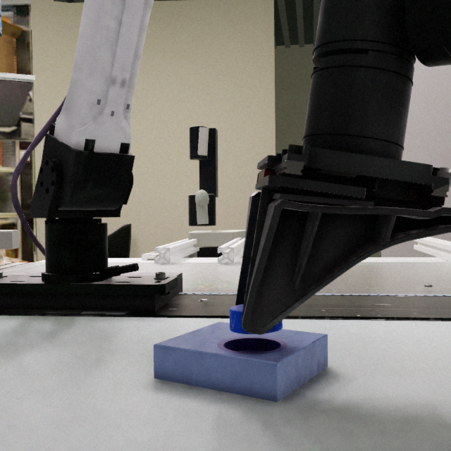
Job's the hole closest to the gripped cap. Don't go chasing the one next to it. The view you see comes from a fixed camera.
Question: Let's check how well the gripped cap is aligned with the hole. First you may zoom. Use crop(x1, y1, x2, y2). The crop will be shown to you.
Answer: crop(200, 260, 340, 400)
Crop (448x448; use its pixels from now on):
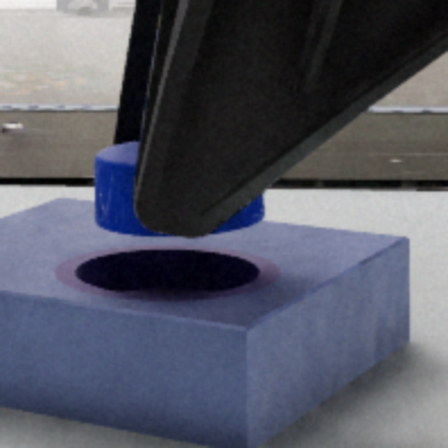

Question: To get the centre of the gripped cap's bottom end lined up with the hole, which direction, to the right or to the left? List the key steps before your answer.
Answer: Leading end at (180, 218), hole at (167, 271)
Gap along the axis ≈ 9.6 mm
Pushed straight in, it lands at (180, 270)
Its miss has a component of 13.4 px to the right
Scale that way ≈ 5.55 px/mm
Offset = 13.4 / 5.55 = 2.4 mm
Answer: Left
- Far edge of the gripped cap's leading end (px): (179, 200)
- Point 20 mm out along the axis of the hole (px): (166, 161)
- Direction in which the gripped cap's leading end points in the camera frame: [0.05, 1.00, 0.02]
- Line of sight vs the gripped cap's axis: 78 deg
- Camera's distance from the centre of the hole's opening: 32.1 cm
